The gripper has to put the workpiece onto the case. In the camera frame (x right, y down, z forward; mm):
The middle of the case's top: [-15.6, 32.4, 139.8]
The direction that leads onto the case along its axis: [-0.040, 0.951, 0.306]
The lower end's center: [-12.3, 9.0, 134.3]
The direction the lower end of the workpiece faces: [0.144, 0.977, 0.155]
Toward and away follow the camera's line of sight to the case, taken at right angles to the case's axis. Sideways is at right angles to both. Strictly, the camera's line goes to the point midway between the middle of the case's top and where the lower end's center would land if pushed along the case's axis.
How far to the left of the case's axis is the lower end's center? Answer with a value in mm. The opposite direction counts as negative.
-2.5
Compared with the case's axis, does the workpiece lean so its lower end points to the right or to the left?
Right
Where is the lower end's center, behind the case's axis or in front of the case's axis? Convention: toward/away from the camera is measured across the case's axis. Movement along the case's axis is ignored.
Behind
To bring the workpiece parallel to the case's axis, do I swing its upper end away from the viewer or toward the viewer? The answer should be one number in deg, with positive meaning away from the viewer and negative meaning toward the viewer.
-10
